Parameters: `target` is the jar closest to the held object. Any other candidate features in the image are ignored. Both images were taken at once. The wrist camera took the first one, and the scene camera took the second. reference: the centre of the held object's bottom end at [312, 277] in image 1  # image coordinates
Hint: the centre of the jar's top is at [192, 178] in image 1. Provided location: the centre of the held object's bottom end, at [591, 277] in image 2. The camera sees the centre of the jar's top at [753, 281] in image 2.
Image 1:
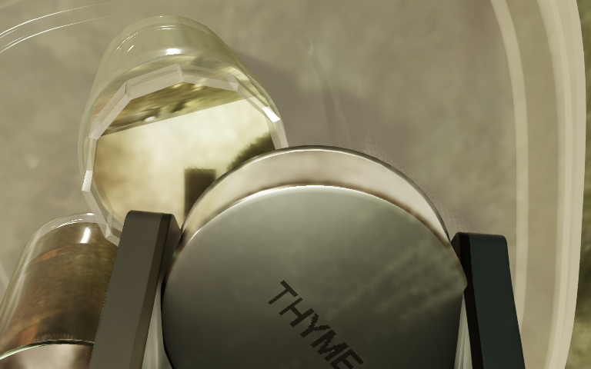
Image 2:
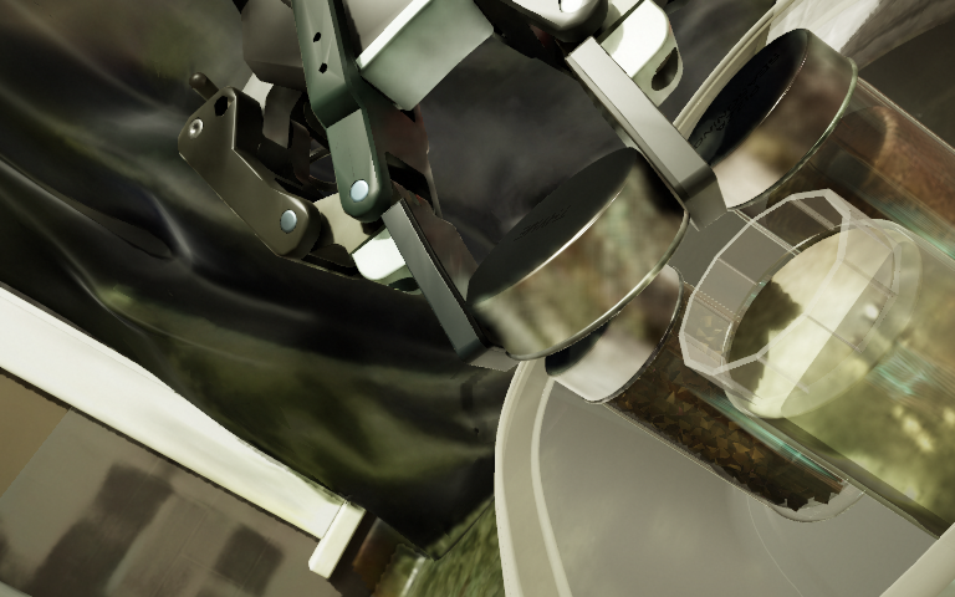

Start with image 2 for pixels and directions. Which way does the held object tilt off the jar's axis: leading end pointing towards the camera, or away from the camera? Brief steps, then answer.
If it were straight, the held object would be seen about 74° from end-on
It's seen about 71° from end-on
Its tail end leans 74 - 71 = 3° towards the camera, so its leading end points away from the camera
Answer: away
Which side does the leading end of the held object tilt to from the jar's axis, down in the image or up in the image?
down
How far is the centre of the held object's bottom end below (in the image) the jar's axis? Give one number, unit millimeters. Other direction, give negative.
15.6
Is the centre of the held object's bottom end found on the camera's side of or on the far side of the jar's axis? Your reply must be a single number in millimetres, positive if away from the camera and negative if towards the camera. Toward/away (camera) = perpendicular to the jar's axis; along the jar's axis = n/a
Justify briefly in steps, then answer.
Image 2: leading end at [591, 277], jar at [753, 281]
Image 1: leading end at [312, 277], jar at [192, 178]
Let g be the gap along the axis, d the offset away from image 2's camera, and s the offset downward in image 2
s ≈ 15.6 mm
In image 2 it looks 23.5 mm out along the axis: 0.89 g + 0.46 d - 0.04 s = 23.5
In image 1 it looks 19.7 mm out along the axis: 0.36 g + 0.93 d + 0.05 s = 19.7
Solving: g = 20.7 mm, d = 12.3 mm
Answer: 12.3
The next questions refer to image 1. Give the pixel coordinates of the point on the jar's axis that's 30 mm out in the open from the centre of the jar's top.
[211, 257]
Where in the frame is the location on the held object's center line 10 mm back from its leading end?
[313, 311]
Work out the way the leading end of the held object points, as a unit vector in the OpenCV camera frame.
[0.02, -0.35, 0.94]
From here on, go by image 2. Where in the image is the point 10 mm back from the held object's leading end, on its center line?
[558, 240]
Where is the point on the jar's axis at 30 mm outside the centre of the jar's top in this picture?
[614, 186]
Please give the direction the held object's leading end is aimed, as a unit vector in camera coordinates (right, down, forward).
[0.68, 0.70, 0.22]
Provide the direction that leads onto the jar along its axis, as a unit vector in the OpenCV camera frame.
[0.84, 0.52, 0.14]
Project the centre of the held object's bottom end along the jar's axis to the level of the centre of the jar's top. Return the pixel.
[675, 332]
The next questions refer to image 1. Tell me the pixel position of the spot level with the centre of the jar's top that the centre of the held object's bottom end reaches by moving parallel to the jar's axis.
[284, 223]
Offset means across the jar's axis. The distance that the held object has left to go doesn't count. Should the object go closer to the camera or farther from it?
Closer
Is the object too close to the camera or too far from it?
Too far
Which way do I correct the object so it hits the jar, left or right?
left
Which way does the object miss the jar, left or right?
right
